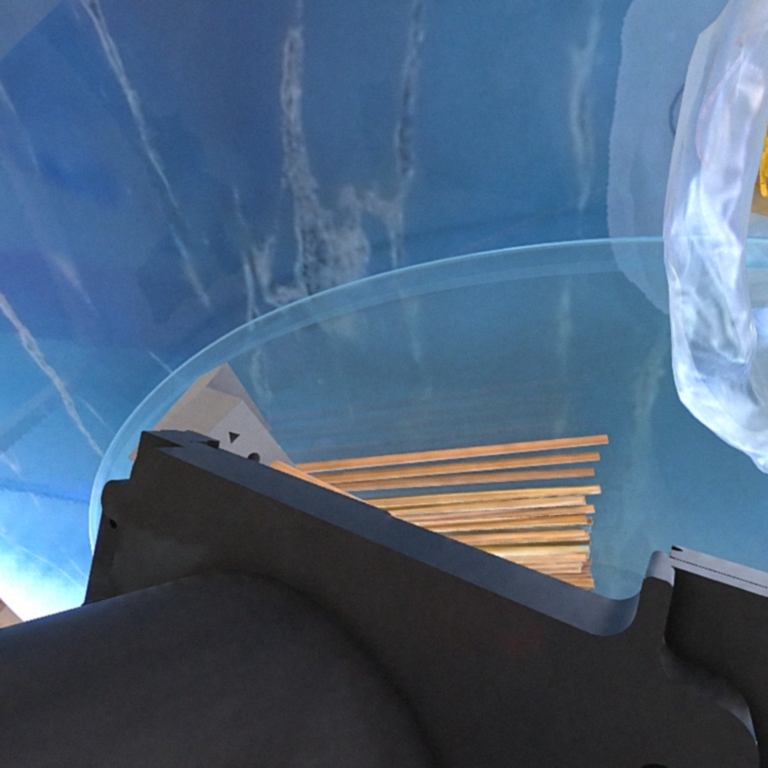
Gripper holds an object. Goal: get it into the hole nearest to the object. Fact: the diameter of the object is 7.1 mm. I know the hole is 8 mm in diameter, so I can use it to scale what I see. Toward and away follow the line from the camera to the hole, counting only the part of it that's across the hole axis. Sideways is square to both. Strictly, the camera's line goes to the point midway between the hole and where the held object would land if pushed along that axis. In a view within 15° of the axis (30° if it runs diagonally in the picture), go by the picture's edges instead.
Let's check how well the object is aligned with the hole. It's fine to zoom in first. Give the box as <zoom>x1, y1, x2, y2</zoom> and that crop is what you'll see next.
<zoom>200, 410, 300, 510</zoom>
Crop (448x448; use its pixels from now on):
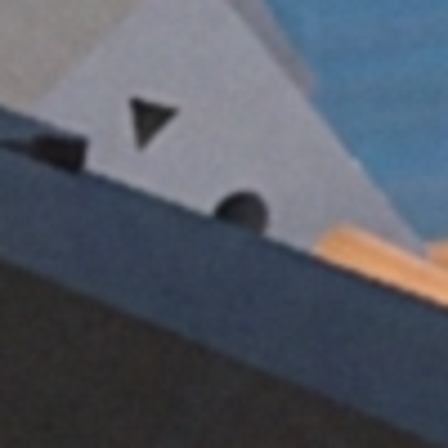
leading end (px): [336, 254]
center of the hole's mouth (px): [238, 222]
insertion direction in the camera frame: [-0.70, -0.15, 0.69]
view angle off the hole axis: 35°
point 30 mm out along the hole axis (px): [378, 291]
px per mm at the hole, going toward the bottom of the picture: 8.6
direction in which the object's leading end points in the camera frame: [-0.70, -0.15, 0.70]
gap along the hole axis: 24 mm
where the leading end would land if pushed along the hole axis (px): [225, 200]
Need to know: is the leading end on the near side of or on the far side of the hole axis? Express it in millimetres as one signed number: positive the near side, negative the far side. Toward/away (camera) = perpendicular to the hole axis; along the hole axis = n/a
3
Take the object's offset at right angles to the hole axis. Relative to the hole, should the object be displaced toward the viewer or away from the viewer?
Away from the viewer
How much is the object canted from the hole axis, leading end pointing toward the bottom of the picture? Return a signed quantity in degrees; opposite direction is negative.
0
